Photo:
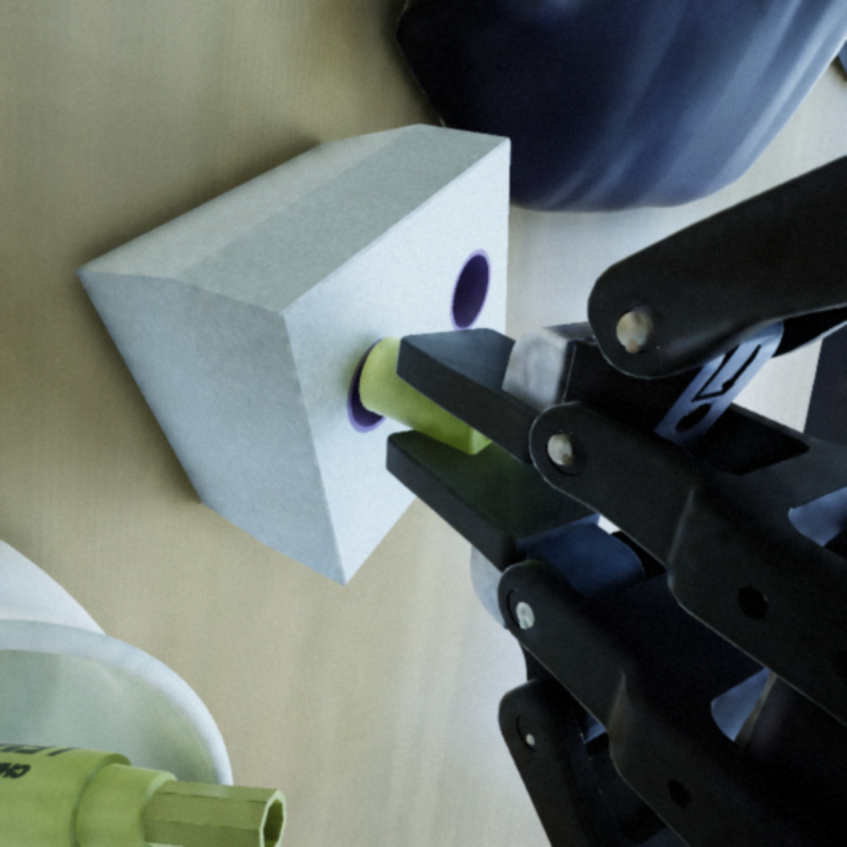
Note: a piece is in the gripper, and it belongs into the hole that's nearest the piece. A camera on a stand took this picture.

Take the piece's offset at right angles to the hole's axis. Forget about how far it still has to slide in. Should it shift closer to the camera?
No
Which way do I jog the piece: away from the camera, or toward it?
away
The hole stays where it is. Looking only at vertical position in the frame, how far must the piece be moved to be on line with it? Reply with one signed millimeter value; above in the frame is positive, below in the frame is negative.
-2.7 mm
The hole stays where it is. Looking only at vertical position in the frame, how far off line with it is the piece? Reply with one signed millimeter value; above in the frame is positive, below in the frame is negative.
+2.7 mm
